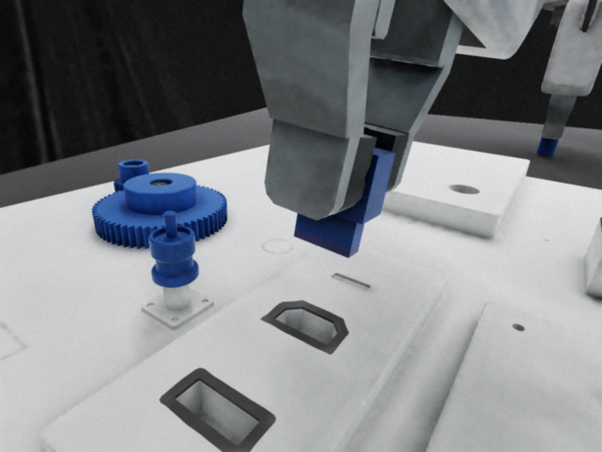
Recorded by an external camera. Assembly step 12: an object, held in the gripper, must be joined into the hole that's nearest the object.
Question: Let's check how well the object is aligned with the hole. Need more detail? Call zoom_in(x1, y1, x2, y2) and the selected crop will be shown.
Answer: zoom_in(190, 190, 400, 400)
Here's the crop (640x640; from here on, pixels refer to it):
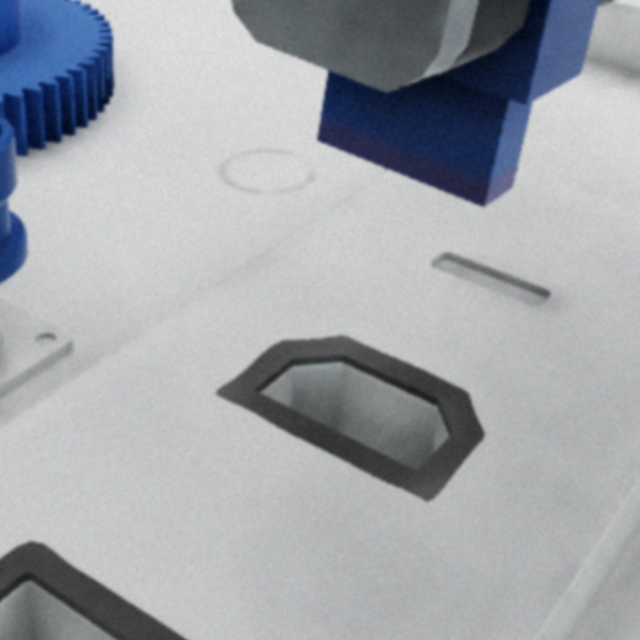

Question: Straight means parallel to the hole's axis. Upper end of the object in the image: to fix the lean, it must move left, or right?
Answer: left

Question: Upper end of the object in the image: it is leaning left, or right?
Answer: right

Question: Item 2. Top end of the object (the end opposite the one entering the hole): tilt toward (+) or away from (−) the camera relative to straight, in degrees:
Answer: -4°

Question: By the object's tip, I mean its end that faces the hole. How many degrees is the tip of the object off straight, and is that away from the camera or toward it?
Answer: 4°, toward the camera

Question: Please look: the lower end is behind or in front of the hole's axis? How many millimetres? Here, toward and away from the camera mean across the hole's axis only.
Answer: behind, 2 mm

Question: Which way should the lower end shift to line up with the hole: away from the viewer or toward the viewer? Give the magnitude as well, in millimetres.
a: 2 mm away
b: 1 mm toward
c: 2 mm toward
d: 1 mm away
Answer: c
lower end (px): (418, 160)
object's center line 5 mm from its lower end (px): (429, 109)

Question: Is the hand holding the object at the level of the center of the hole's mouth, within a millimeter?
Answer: no
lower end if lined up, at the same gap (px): (376, 170)
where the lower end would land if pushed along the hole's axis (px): (399, 389)
